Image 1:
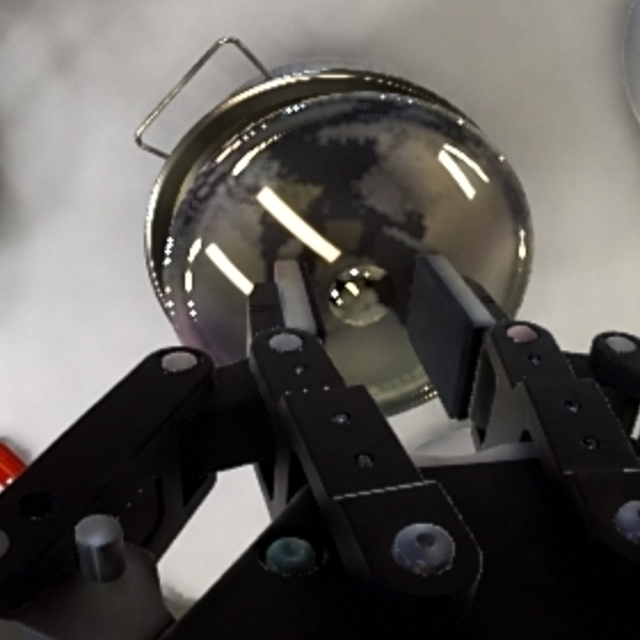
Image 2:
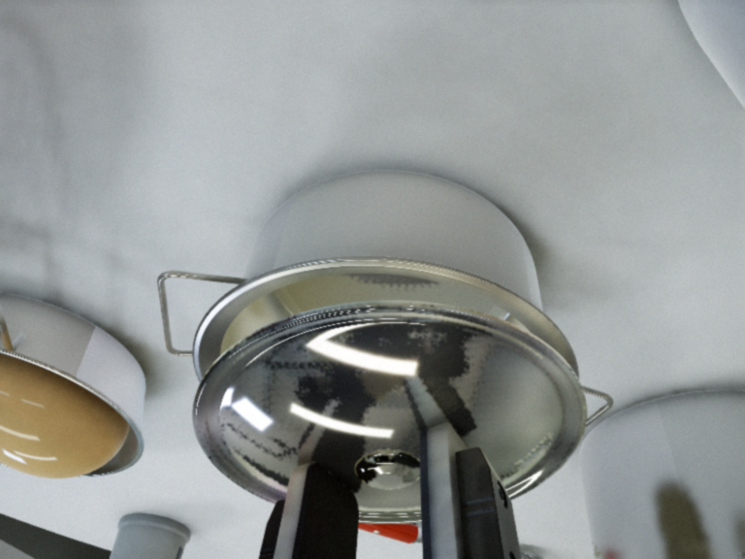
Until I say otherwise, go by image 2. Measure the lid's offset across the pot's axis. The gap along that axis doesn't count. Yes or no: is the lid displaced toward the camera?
Yes
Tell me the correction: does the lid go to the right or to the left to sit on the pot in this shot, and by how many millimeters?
To the left, 2.6 millimeters
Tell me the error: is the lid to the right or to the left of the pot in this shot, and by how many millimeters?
To the right, 2.6 millimeters
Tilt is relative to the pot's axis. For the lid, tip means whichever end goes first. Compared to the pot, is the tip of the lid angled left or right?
Left.
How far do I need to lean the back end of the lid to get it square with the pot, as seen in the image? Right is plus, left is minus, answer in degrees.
-5°
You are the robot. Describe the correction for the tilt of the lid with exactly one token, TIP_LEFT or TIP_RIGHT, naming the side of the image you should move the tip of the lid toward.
TIP_RIGHT
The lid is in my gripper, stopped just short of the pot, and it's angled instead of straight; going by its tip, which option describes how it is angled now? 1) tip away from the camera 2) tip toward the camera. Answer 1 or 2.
1
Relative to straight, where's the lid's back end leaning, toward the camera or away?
It's leaning toward the camera.
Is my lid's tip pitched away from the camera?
Yes.
